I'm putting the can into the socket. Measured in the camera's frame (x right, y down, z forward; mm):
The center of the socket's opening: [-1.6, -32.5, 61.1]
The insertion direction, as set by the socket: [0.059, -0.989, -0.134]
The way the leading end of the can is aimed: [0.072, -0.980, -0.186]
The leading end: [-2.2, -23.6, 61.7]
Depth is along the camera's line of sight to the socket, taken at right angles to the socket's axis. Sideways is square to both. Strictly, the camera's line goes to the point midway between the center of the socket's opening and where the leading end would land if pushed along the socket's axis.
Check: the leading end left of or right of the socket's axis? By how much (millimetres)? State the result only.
0.1 mm left
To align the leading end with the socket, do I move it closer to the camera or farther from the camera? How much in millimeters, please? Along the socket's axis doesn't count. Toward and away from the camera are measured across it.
0.6 mm farther
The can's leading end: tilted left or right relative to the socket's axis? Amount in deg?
1° right
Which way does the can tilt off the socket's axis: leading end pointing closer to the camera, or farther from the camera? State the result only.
Closer
